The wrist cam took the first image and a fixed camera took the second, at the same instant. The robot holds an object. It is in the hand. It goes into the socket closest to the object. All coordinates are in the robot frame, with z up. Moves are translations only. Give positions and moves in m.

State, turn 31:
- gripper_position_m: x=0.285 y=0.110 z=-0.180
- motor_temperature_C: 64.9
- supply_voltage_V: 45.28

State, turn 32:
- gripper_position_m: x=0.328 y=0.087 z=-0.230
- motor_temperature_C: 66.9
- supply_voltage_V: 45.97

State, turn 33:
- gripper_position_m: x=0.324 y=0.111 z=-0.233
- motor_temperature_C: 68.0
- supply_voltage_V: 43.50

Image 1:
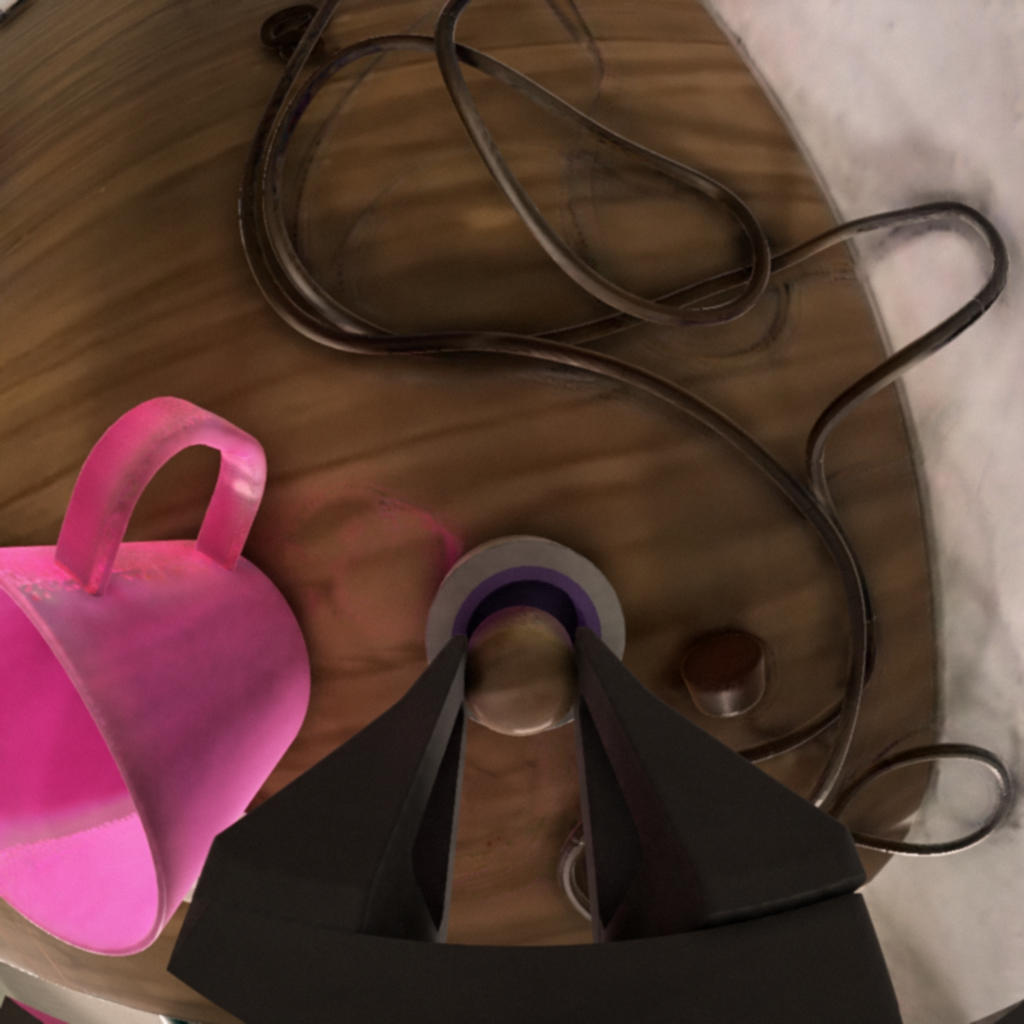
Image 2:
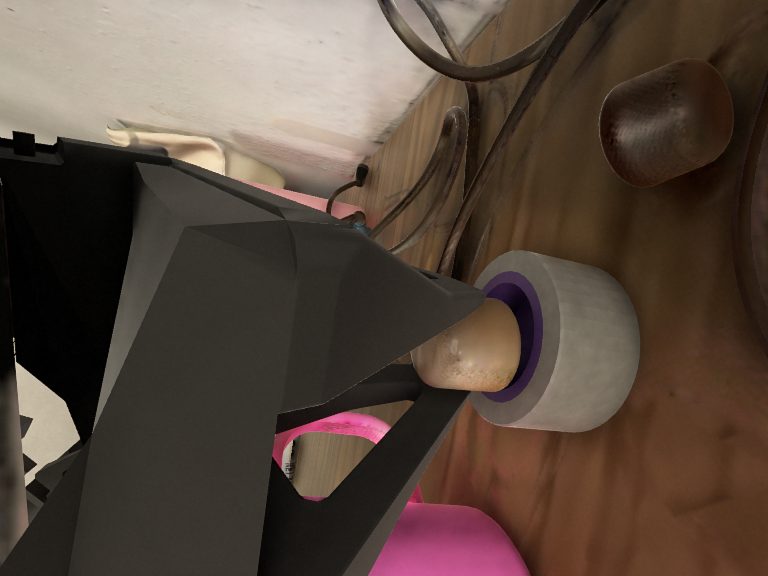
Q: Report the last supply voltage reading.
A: 43.50 V
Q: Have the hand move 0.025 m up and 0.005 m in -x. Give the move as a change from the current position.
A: x=-0.005 y=0.000 z=0.025
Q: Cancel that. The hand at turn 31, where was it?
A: x=0.285 y=0.110 z=-0.180
